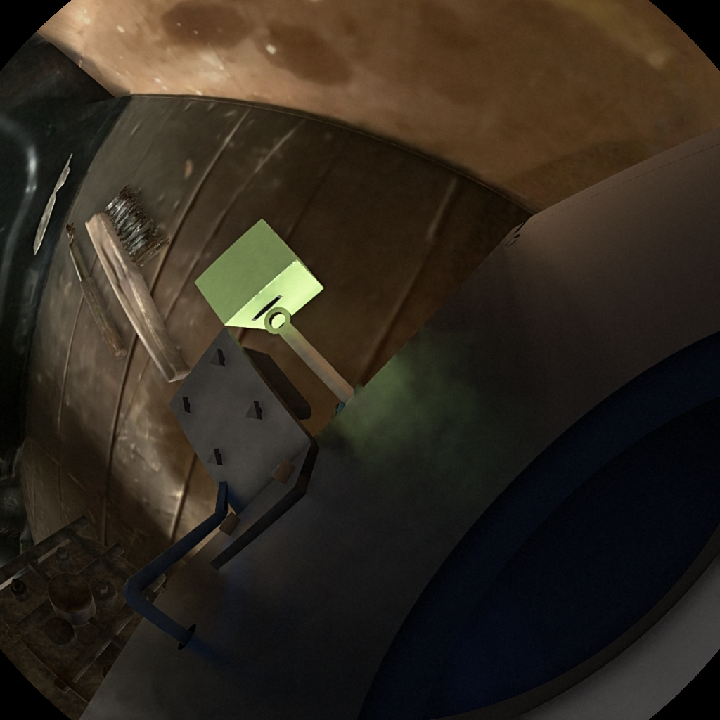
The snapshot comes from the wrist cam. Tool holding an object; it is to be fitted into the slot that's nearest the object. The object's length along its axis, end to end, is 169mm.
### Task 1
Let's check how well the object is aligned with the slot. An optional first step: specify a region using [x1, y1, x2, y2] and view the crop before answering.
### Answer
[210, 260, 360, 410]
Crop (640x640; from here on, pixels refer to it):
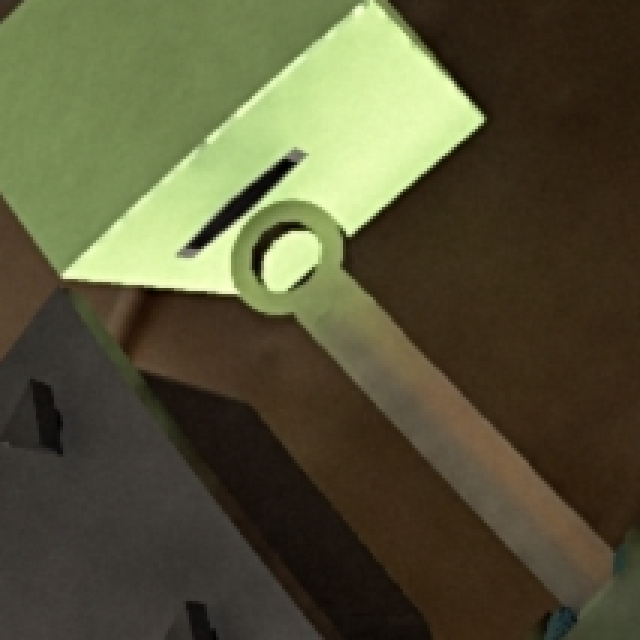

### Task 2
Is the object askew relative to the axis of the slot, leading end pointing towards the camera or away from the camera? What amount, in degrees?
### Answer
Away, 14°

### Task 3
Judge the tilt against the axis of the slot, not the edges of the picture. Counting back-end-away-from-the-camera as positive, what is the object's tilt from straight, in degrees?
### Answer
-14 degrees

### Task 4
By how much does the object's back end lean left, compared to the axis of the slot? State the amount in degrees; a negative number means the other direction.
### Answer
-4

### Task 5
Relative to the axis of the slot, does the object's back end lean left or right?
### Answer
Right
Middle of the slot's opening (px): x=241, y=205
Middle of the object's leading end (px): x=256, y=223
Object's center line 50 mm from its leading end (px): x=487, y=471
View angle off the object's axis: 60°
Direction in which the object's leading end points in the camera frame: [-0.69, -0.69, 0.21]
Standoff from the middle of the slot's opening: 4 mm
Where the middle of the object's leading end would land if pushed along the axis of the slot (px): x=241, y=204
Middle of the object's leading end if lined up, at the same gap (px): x=256, y=223
